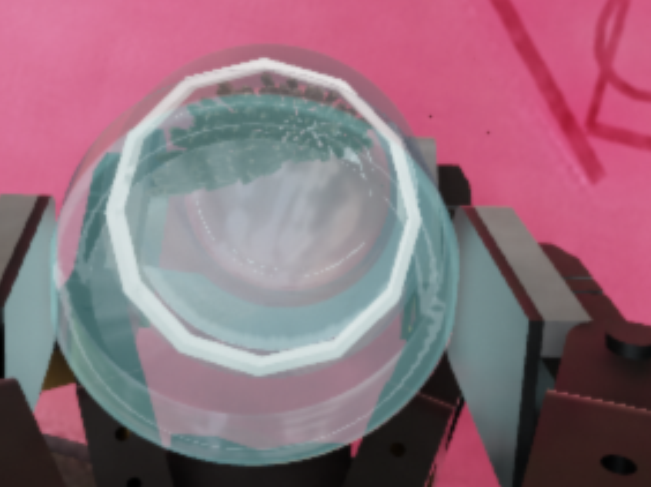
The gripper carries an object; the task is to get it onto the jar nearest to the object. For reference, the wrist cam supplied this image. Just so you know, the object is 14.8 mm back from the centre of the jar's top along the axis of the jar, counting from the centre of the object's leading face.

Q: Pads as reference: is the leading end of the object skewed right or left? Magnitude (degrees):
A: 0 deg
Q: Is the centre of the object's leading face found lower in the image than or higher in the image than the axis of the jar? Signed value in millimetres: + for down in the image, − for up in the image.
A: 4
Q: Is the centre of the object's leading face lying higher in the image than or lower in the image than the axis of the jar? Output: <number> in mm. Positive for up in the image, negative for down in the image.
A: -4
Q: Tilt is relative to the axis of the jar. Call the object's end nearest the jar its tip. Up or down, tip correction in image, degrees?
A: Down 22°
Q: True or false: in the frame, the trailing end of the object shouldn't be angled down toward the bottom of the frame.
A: True
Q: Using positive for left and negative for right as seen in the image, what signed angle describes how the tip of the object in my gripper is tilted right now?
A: 5°
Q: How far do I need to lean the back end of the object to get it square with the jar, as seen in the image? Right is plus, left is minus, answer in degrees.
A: -5°
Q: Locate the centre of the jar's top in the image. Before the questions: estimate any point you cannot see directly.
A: (261, 216)
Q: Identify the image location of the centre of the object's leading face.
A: (252, 251)
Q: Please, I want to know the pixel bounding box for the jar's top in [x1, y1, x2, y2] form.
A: [108, 61, 417, 373]
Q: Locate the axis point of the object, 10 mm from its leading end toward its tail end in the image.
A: (253, 286)
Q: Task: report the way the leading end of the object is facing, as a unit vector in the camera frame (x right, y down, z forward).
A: [-0.01, -0.32, 0.95]
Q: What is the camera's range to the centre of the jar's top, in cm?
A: 17.8 cm
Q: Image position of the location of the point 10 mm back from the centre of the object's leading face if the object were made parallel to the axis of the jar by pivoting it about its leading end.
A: (247, 258)
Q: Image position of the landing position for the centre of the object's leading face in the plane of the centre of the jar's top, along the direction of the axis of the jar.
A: (258, 243)
